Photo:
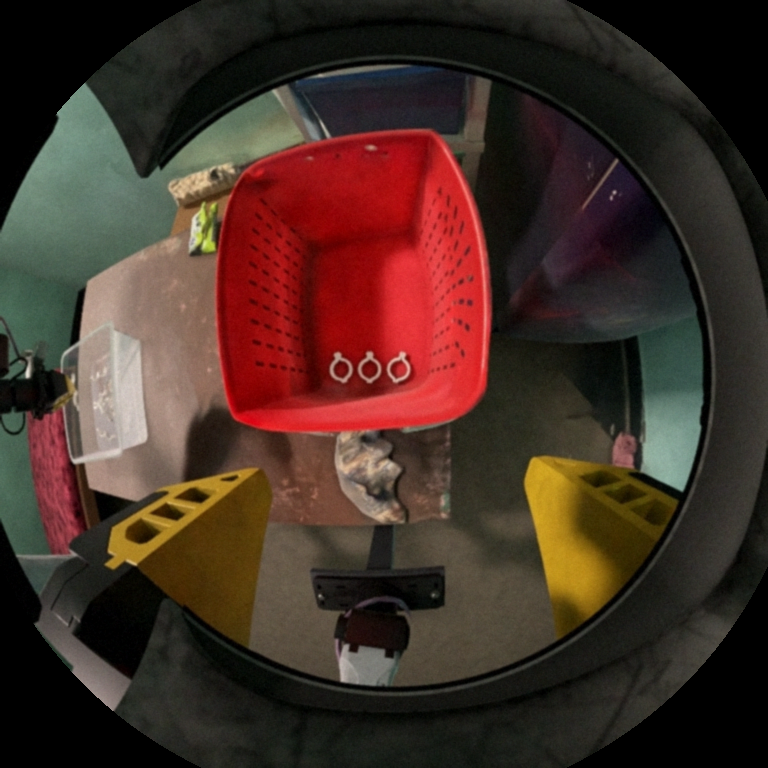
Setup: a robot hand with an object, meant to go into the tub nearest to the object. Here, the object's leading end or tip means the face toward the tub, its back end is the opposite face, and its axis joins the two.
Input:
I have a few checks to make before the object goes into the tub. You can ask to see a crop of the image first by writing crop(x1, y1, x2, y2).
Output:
crop(0, 220, 280, 500)
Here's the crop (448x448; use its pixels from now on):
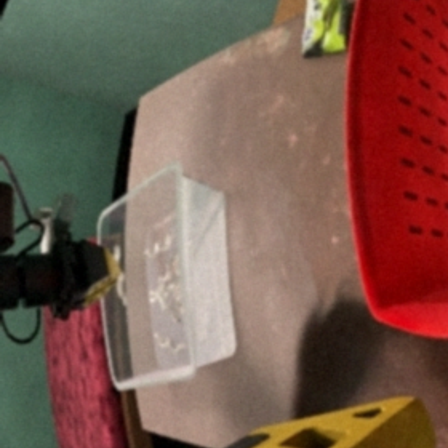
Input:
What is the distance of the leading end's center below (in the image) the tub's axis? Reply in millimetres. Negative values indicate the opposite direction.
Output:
-8.6
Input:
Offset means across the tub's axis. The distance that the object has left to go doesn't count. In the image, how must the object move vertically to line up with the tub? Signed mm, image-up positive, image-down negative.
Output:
-8.6 mm
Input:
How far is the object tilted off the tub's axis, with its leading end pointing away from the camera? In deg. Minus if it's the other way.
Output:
-2.8
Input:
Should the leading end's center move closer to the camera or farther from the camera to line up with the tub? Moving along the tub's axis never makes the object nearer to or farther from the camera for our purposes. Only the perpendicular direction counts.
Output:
closer
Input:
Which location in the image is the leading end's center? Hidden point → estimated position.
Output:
[122, 277]
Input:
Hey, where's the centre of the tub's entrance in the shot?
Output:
[135, 284]
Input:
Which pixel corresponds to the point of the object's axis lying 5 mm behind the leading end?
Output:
[119, 277]
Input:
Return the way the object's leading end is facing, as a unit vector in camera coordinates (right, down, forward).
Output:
[0.10, -0.02, 0.99]
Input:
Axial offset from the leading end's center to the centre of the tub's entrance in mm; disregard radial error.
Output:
Hard to tell from this far: about 0 to 47 mm. A closer look would help.
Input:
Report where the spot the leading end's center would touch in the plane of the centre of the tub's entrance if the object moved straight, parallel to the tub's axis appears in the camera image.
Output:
[123, 277]
